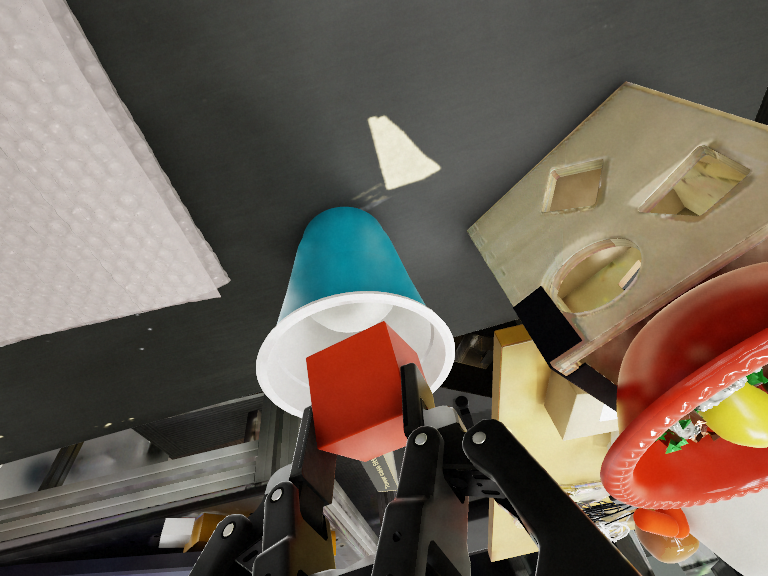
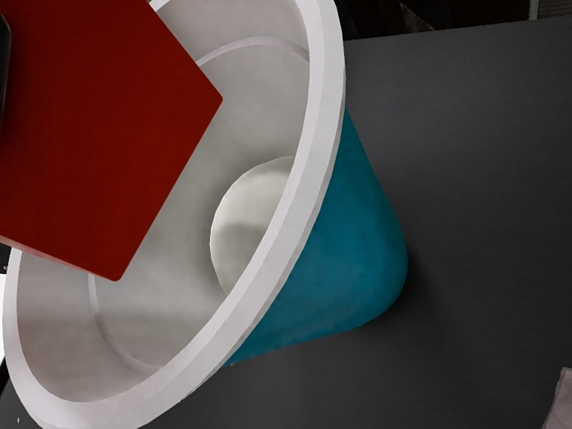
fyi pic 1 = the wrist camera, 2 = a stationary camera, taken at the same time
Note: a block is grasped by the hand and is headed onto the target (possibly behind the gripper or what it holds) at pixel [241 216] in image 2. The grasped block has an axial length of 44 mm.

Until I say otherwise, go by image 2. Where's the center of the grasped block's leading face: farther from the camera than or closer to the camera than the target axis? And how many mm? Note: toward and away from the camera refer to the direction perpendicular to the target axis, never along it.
farther, 4.7 mm
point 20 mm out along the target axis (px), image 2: (192, 193)
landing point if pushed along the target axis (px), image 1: (358, 309)
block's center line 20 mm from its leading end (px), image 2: (33, 117)
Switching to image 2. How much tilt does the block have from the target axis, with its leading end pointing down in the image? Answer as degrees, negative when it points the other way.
13
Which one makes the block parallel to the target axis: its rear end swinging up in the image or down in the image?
down
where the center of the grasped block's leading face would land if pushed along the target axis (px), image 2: (227, 223)
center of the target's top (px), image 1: (352, 315)
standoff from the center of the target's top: 35.4 mm
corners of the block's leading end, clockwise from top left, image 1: (304, 357), (383, 319), (417, 352), (349, 383)
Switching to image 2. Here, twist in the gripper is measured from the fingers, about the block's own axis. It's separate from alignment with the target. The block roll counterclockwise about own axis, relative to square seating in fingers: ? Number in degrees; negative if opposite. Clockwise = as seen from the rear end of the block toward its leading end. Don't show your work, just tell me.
1
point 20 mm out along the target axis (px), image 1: (355, 340)
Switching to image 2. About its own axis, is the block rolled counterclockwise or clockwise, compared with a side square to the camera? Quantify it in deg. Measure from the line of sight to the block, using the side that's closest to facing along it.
counterclockwise, 18°
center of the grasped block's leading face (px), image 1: (364, 354)
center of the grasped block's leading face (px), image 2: (123, 180)
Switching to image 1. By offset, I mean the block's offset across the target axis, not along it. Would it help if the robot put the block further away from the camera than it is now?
Yes
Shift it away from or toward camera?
Away
